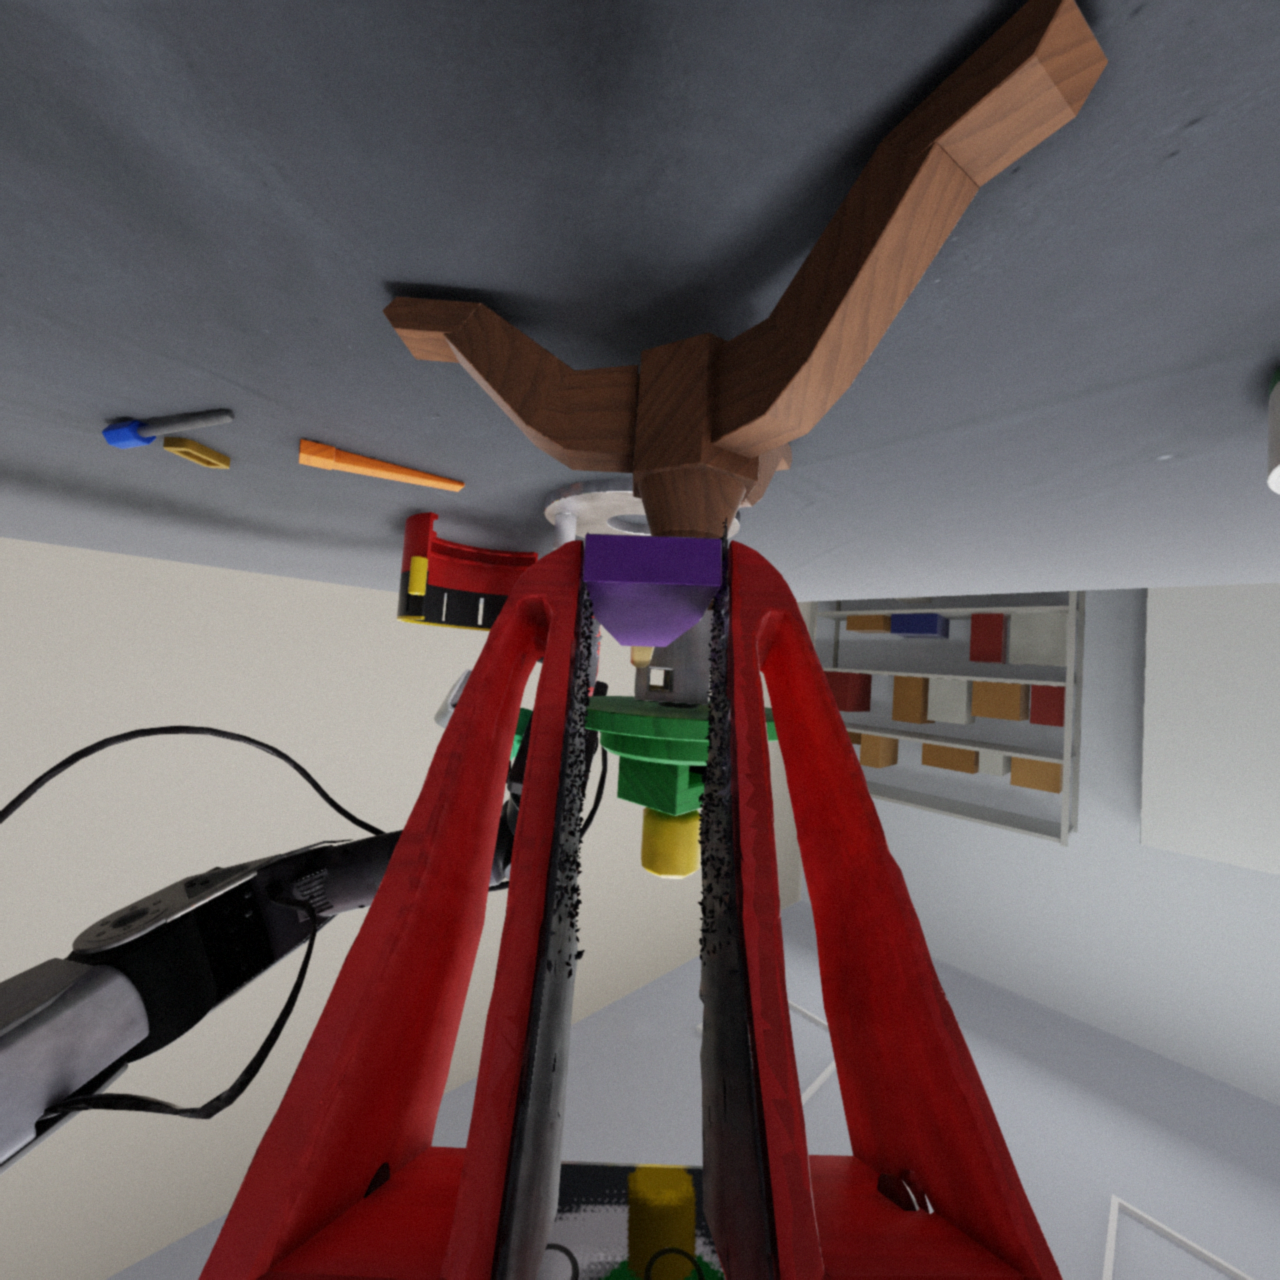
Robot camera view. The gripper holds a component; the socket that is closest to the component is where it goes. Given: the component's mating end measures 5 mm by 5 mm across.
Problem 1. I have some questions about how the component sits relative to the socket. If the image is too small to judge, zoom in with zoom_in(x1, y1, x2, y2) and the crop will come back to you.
zoom_in(580, 600, 690, 710)
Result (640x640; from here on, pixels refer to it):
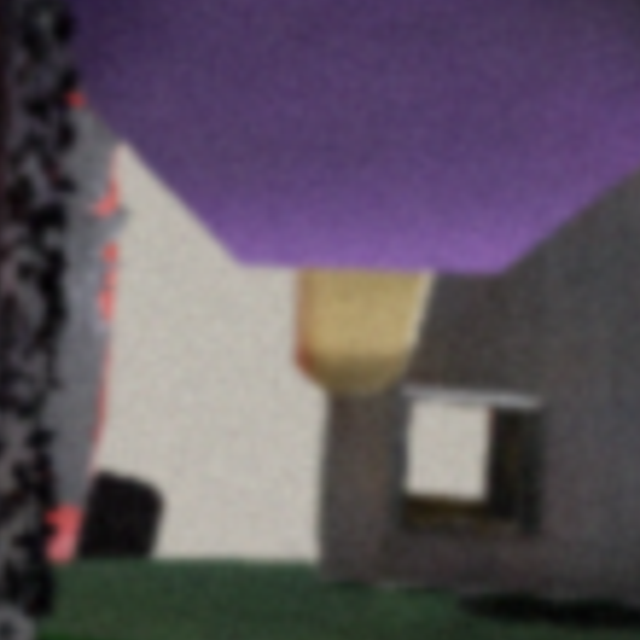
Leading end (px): (350,341)
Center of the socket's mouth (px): (467,465)
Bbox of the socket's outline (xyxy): [399, 397, 534, 533]
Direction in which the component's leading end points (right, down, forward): [-0.02, 0.19, 0.98]
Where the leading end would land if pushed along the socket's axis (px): (348,341)
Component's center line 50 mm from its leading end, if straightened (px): (383,331)
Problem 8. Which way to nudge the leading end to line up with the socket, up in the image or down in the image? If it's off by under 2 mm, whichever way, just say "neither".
Down
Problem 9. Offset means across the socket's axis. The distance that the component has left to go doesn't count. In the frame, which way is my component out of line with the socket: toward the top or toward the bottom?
top
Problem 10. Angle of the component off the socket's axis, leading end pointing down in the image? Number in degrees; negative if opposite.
9
